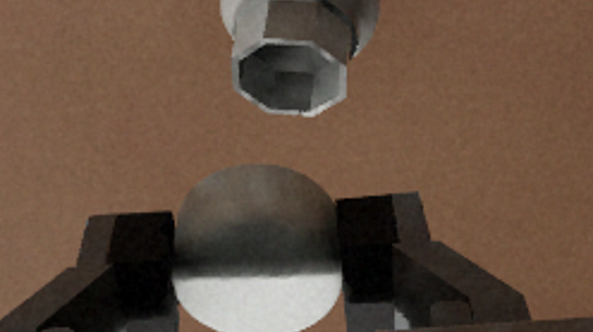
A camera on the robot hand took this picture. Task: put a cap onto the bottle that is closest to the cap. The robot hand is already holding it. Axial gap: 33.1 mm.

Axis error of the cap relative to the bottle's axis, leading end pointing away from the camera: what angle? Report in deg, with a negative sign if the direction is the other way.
16
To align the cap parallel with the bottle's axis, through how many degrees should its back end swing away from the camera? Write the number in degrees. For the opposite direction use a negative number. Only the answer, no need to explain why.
16
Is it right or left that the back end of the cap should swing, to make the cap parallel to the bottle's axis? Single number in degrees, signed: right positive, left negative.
-5
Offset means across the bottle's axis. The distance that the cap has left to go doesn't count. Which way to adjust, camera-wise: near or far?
Near.
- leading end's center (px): (258, 226)
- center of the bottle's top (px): (288, 78)
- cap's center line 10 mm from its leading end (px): (257, 264)
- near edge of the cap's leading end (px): (265, 162)
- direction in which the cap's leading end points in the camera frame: [0.03, -0.59, 0.81]
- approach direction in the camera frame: [0.13, -0.78, 0.62]
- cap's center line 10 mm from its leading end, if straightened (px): (251, 274)
